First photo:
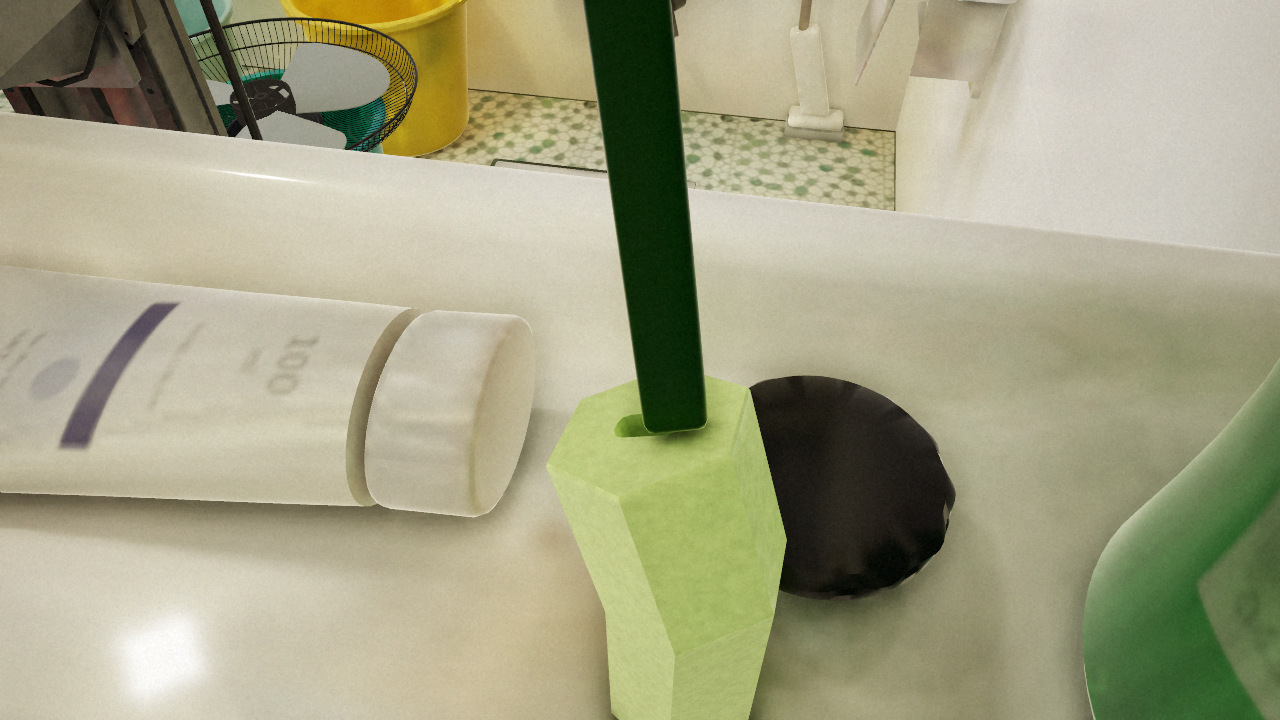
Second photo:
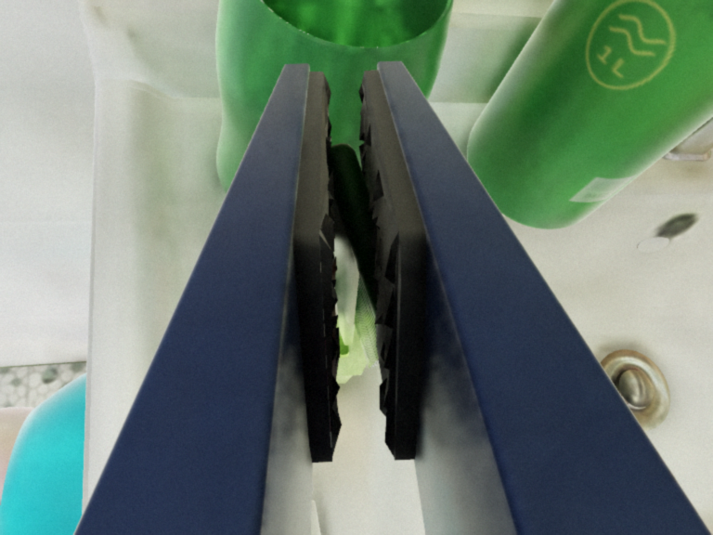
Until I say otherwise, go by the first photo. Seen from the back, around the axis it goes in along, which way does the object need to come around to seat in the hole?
Clockwise

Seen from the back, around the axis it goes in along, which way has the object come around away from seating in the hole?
Counterclockwise

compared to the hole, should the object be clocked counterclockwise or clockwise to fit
clockwise

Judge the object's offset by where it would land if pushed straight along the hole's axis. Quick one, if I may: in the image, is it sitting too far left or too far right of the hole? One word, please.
right

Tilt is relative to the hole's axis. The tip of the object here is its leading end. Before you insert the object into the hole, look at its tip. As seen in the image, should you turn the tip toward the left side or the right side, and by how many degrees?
The right side, 8 degrees

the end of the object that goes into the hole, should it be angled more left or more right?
right

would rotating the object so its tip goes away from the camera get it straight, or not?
no

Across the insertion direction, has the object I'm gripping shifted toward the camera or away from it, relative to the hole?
It has shifted toward the camera.

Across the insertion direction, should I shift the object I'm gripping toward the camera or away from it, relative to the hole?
I should shift it away from the camera.

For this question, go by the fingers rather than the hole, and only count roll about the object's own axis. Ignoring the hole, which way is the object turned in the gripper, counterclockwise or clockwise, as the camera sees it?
It's turned counterclockwise in the gripper.

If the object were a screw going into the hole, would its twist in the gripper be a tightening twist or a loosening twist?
It would be a loosening twist of 16 degrees.

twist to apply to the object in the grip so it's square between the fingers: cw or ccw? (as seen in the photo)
cw
